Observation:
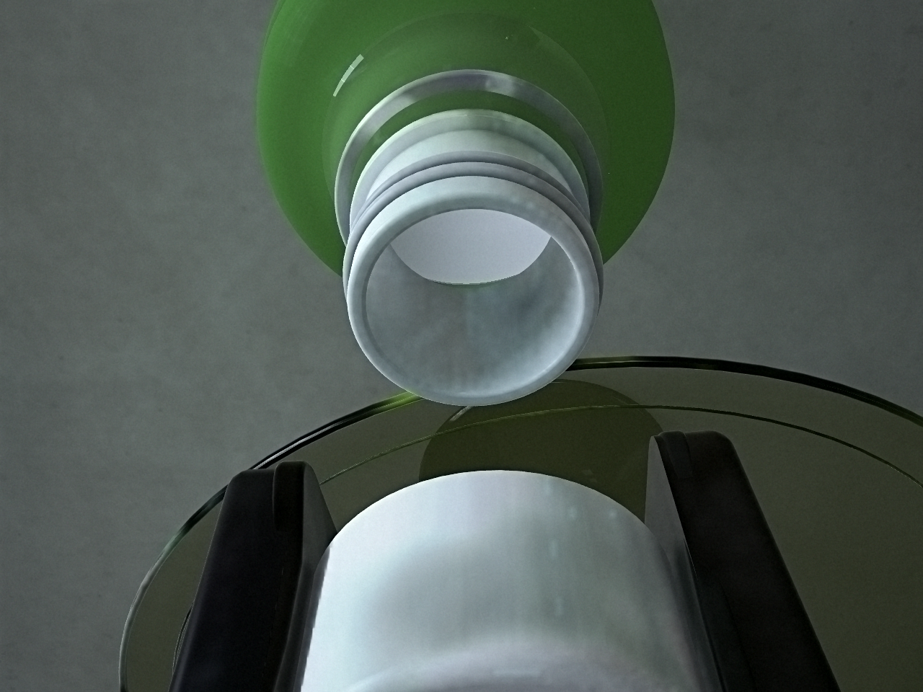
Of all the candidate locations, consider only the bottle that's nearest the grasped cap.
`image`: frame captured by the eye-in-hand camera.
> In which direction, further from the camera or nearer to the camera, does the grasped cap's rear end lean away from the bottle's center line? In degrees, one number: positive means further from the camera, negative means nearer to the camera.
-4
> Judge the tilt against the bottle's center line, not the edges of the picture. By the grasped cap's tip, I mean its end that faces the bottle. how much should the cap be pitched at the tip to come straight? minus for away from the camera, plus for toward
+4°
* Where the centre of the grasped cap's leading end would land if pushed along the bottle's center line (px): (479, 405)
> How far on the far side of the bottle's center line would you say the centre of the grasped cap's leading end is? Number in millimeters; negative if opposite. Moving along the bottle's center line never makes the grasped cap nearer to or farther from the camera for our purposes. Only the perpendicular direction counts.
12.4
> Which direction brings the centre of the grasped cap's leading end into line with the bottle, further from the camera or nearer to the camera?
Nearer
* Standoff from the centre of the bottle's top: 27.2 mm
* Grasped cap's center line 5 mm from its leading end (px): (495, 662)
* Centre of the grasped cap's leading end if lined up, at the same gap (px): (485, 503)
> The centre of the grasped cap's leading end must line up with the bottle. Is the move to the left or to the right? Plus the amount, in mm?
Left, 0.1 mm
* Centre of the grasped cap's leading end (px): (492, 611)
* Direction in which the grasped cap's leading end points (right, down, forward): [-0.01, -0.51, 0.86]
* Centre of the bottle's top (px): (473, 310)
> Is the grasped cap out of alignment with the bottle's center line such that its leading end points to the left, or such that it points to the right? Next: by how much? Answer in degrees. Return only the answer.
0 deg
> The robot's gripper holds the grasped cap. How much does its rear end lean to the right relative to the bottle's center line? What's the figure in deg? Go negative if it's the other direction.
0
